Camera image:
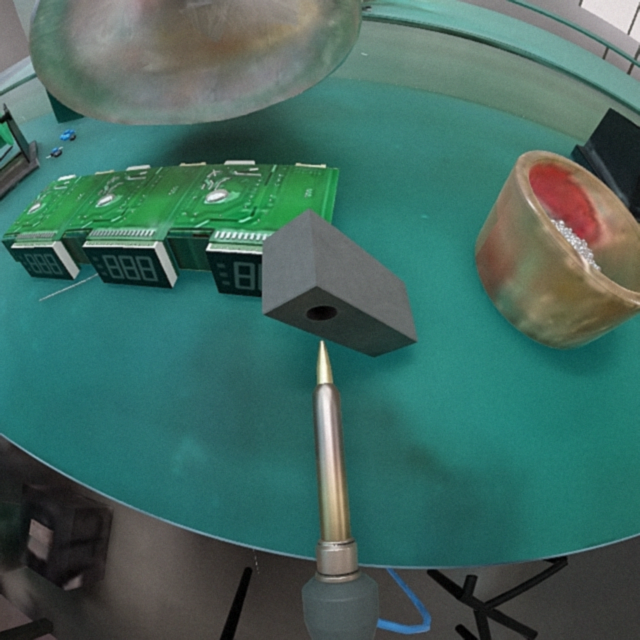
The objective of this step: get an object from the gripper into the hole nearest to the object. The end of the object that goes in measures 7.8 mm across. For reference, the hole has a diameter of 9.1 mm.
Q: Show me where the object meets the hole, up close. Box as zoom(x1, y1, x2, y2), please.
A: zoom(250, 260, 400, 410)
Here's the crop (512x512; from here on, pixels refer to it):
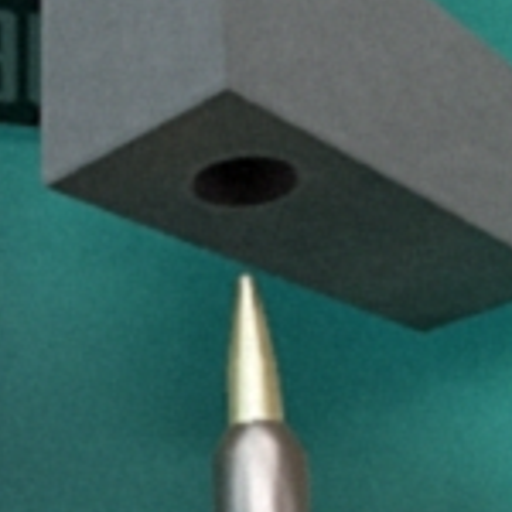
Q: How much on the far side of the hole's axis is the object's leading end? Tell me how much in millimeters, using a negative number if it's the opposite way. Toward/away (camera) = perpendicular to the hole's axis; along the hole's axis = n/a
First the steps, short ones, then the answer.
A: Leading end at [245, 273], hole at [245, 182]
Gap along the axis ≈ 6.2 mm
Pushed straight in, it lands at [239, 208]
Its miss has a component of 25.3 px to the far side
Scale that way ≈ 5.19 px/mm
Offset = 25.3 / 5.19 = 4.9 mm
So: 4.9
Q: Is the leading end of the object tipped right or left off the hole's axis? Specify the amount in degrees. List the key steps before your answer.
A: Leading end at [245, 273]
10 mm back along its center line: [253, 384]
If it were straight, that would be at [255, 384]
The difference has a component of 2.4 px left
At about 12.12 px/mm, that's 2.4 / 12.12 = 0.2 mm
Its back end leans asin(0.2 / 10) = 1° that way, so its leading end points right
So: 1 deg right
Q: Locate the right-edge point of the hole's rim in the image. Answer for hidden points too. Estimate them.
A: [299, 177]
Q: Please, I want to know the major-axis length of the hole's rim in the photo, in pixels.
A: 109
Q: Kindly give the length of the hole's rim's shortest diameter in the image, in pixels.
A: 50
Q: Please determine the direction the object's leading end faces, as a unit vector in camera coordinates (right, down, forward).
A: [-0.06, -0.89, 0.45]
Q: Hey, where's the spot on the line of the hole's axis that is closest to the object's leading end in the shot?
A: [251, 250]
